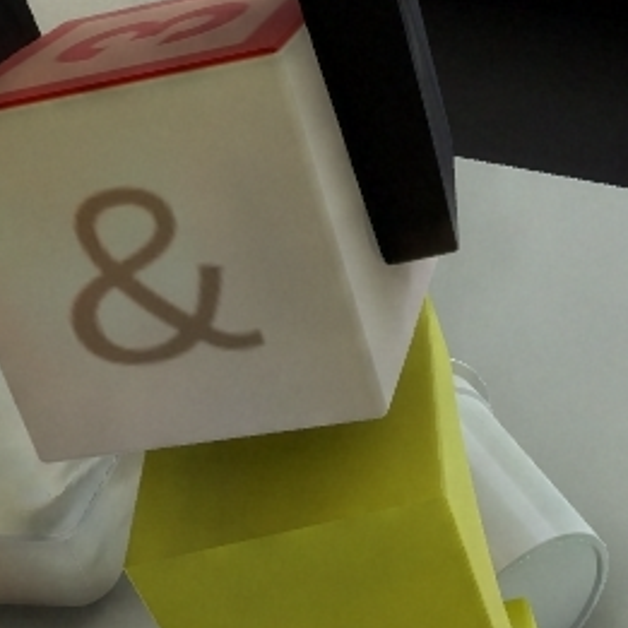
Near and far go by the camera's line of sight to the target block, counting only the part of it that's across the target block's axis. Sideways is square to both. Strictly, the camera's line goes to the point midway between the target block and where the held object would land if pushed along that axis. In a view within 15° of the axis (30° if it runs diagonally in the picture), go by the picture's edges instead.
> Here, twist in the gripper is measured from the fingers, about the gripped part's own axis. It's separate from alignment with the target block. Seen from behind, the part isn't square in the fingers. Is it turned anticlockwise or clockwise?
clockwise

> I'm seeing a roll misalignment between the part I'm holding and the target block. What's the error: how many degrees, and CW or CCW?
9° CW

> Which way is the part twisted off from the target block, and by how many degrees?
Clockwise, 9°

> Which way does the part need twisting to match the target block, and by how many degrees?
Counterclockwise, 9°

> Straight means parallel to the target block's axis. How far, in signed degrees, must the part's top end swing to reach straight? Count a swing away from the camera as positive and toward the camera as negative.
-12°

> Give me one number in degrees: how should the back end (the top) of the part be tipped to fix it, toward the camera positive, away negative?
+12°

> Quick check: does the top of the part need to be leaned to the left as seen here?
Yes.
